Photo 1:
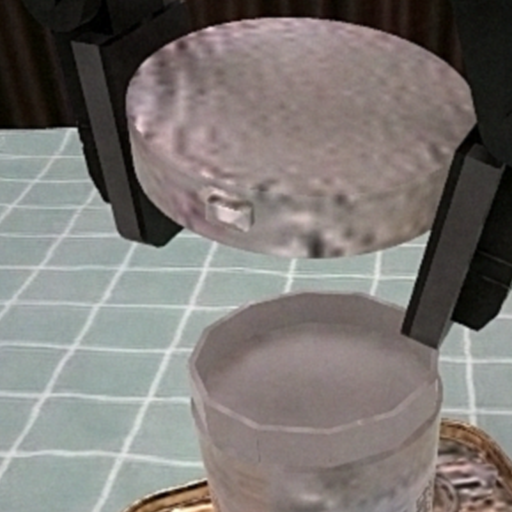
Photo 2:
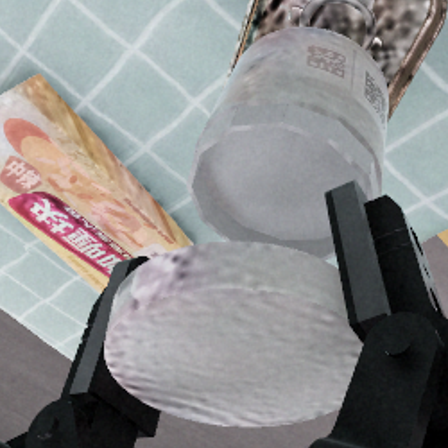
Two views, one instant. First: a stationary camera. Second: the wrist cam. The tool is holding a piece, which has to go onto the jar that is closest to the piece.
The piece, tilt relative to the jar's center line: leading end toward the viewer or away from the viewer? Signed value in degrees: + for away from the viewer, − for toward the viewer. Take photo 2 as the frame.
0
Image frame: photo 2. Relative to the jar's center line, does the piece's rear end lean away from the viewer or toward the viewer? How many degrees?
0°
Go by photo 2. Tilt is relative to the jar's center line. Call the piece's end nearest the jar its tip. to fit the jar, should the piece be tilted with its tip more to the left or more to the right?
right
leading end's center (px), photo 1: [304, 155]
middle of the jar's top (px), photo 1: [314, 353]
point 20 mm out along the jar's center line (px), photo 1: [309, 260]
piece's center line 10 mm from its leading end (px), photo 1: [305, 98]
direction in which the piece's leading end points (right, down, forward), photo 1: [-0.07, 0.67, 0.74]
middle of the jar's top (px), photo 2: [278, 200]
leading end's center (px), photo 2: [241, 323]
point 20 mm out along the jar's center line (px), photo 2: [262, 258]
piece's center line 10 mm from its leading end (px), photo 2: [239, 365]
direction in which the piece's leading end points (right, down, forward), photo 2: [0.04, -0.74, 0.68]
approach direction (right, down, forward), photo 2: [0.23, -0.70, 0.68]
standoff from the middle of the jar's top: 39 mm
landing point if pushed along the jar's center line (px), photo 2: [277, 198]
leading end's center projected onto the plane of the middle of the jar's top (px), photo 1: [315, 351]
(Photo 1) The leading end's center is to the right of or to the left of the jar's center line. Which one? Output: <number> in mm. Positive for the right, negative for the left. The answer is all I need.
0
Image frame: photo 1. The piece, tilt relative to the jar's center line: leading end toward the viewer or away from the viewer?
away
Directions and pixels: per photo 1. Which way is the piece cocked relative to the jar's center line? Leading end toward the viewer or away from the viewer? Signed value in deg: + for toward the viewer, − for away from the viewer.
-10
